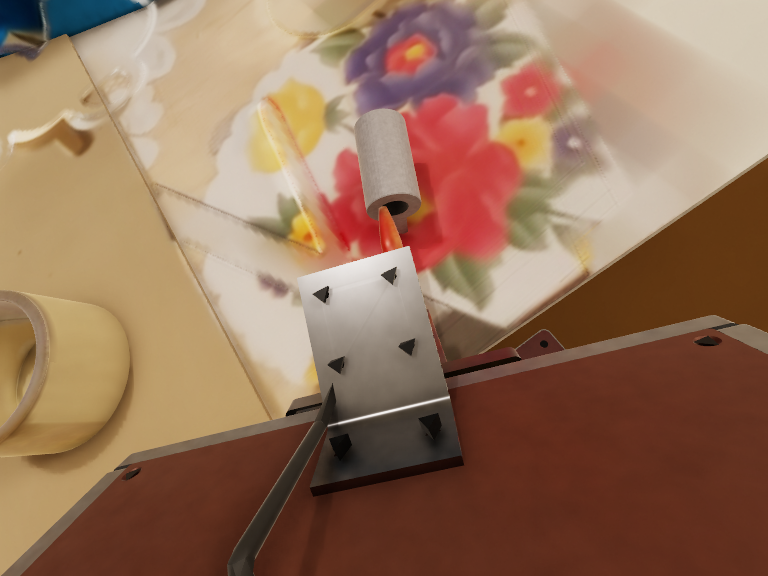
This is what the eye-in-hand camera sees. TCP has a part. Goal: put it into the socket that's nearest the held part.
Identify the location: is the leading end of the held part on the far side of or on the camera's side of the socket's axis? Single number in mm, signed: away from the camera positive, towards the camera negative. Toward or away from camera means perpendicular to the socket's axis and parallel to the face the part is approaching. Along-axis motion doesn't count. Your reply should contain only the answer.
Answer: -4.8
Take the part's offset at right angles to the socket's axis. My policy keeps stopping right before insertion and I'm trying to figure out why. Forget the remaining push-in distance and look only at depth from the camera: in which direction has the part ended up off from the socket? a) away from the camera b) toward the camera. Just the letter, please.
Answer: b
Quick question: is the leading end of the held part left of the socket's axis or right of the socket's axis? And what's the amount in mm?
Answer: Left, 5.9 mm
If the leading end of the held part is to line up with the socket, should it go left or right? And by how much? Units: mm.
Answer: Right, 5.9 mm
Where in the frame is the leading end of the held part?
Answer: (382, 208)
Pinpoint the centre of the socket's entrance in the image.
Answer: (394, 208)
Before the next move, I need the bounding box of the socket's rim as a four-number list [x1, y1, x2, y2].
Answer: [379, 200, 408, 215]
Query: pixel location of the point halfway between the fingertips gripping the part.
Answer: (412, 336)
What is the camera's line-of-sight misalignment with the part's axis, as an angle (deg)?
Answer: 63 degrees
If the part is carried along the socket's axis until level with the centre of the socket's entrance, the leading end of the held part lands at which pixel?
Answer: (382, 206)
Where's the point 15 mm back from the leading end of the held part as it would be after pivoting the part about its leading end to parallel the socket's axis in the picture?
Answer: (387, 234)
